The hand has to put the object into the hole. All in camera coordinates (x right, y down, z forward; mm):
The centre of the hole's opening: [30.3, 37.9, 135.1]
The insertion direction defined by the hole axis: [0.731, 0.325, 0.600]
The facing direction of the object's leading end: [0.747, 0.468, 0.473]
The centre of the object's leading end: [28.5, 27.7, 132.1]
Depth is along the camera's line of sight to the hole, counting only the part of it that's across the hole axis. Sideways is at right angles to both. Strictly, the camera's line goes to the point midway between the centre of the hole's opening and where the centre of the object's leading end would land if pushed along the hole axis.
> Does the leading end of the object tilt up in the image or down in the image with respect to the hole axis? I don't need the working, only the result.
Down
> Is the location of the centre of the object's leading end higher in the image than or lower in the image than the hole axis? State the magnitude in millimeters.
Higher, 8.6 mm
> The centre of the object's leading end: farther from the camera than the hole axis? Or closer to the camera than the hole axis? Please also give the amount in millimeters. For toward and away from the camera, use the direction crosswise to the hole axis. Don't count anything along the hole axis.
Closer, 0.8 mm
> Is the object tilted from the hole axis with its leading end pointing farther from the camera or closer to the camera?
Closer
